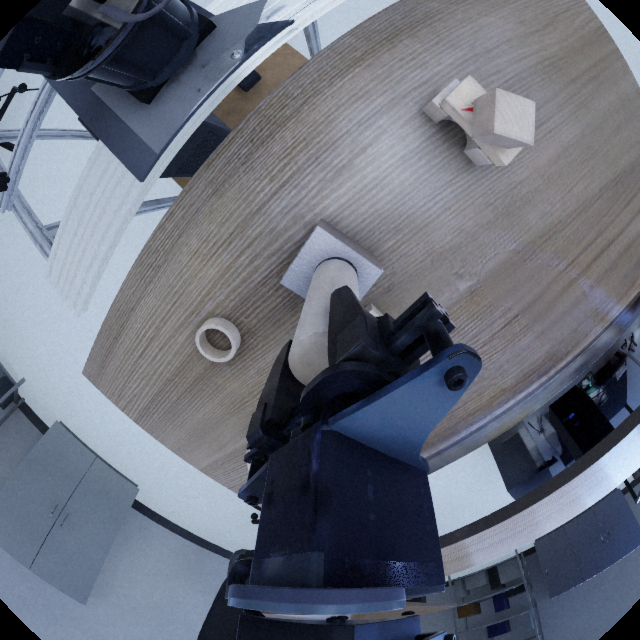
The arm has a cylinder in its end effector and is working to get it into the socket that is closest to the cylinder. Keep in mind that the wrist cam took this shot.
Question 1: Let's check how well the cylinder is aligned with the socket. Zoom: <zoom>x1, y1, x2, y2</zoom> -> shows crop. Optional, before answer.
<zoom>260, 200, 430, 370</zoom>
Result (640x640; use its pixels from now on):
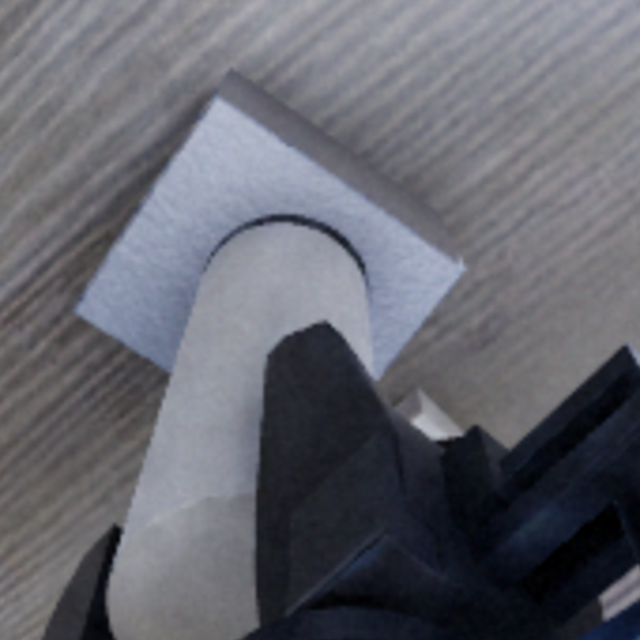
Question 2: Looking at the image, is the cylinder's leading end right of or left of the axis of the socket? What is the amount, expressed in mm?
left, 0.3 mm
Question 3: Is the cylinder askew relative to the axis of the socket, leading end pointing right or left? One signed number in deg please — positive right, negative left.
+1
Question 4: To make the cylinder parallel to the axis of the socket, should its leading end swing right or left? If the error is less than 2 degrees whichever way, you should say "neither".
neither
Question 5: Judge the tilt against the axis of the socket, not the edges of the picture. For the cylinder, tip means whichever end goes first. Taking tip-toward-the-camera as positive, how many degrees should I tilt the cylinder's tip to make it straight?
-3 degrees
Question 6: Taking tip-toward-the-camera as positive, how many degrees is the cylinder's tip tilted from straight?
3 degrees
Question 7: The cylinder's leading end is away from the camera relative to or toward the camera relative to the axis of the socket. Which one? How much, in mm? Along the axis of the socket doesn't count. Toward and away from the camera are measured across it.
away, 0.2 mm
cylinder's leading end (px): (282, 303)
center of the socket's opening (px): (284, 297)
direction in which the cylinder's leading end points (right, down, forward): [0.09, -0.48, 0.87]
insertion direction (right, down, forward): [0.07, -0.44, 0.90]
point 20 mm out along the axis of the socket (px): (282, 335)
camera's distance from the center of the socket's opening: 19.7 cm
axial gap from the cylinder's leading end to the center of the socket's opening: 3.1 mm
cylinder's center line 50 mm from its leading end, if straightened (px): (275, 421)
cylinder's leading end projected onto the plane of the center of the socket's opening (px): (283, 298)
